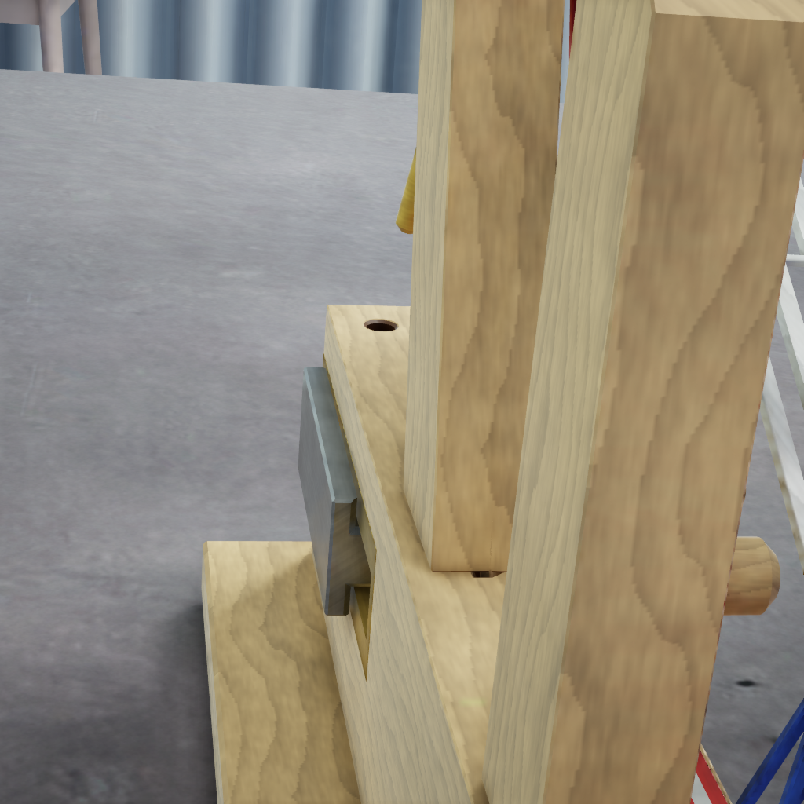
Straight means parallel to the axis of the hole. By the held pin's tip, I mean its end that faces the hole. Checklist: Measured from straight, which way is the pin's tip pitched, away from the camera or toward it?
The tip is pitched 5.0° away from the camera.
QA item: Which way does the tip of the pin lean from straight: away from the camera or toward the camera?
The tip leans 5.0° away from the camera.
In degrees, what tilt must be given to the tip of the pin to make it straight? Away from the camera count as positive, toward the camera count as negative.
-5.0°
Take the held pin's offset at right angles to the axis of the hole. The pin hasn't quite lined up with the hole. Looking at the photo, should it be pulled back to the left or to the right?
It should be pulled back to the left.
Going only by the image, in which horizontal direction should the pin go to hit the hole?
Leftward
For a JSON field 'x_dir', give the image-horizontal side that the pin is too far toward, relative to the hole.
right
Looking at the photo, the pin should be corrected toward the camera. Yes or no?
Yes
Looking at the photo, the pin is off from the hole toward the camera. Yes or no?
No
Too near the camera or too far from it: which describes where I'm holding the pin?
Too far from it.
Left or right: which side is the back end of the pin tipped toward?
Right
